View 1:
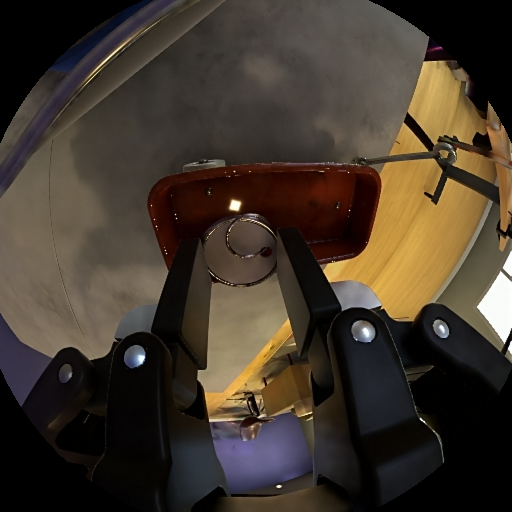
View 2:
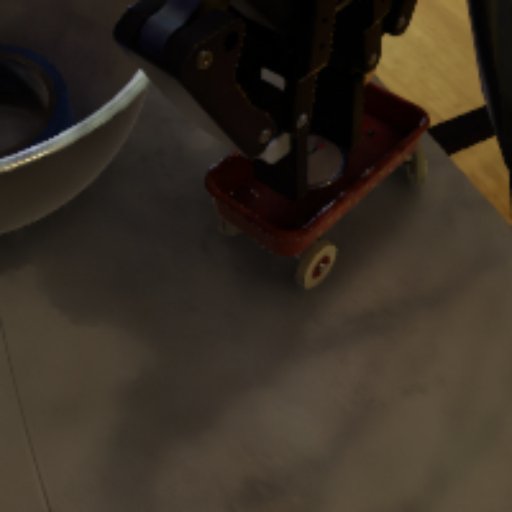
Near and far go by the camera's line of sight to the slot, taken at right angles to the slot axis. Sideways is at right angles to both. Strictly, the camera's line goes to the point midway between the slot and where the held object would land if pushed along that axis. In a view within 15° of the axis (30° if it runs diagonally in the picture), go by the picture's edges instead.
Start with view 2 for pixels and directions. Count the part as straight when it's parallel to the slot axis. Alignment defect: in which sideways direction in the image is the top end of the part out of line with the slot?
Left

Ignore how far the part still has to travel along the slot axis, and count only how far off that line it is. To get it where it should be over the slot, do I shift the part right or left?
right

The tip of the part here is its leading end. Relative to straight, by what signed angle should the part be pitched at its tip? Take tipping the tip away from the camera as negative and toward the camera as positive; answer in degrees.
+4.2°

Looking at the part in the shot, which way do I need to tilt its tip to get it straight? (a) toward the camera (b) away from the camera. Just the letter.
a

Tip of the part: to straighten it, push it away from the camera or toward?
Toward

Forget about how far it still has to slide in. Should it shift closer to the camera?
No

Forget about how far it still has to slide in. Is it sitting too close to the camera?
Yes
